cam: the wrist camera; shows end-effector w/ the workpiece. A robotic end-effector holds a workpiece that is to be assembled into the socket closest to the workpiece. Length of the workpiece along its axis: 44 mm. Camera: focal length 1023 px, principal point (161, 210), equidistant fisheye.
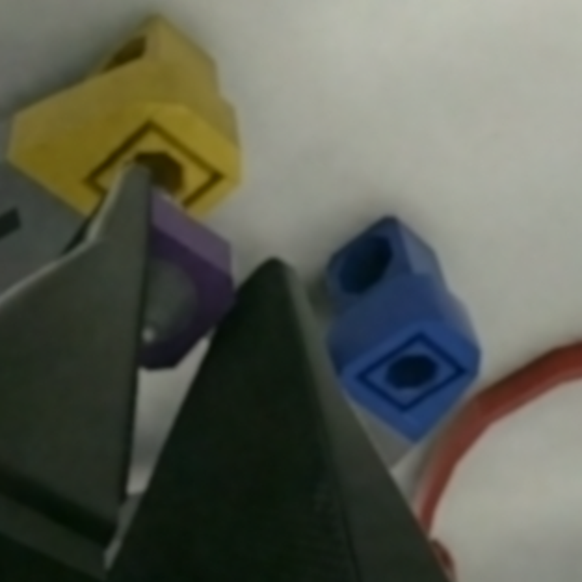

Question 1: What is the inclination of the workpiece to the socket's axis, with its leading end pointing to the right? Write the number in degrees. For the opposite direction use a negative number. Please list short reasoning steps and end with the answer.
Leading end at (156, 199)
30 mm back along its center line: (149, 286)
If it were straight, that would be at (159, 319)
The difference has a component of 9.1 px to the left
At about 6.66 px/mm, that's 9.1 / 6.66 = 1.4 mm
Its back end leans asin(1.4 / 30) = 3° that way, so its leading end points to the right
=> 3

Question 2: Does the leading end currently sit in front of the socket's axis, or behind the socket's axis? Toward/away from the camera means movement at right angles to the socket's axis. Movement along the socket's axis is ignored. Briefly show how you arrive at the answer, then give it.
Leading end at (156, 199), socket at (152, 179)
Gap along the axis ≈ 15.2 mm
Pushed straight in, it lands at (155, 149)
Its miss has a component of 29.4 px toward the viewer
Scale that way ≈ 4.33 px/mm
Offset = 29.4 / 4.33 = 6.8 mm
=> in front

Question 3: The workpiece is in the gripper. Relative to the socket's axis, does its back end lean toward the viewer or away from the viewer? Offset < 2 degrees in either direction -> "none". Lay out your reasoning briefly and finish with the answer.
If it were straight, the workpiece would be seen about 37° from end-on
It's seen about 26° from end-on
Its back end leans 37 - 26 = 11° toward the viewer, so its leading end points away from the viewer
=> toward
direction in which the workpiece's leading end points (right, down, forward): [0.03, -0.44, 0.90]
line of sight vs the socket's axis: 36 degrees
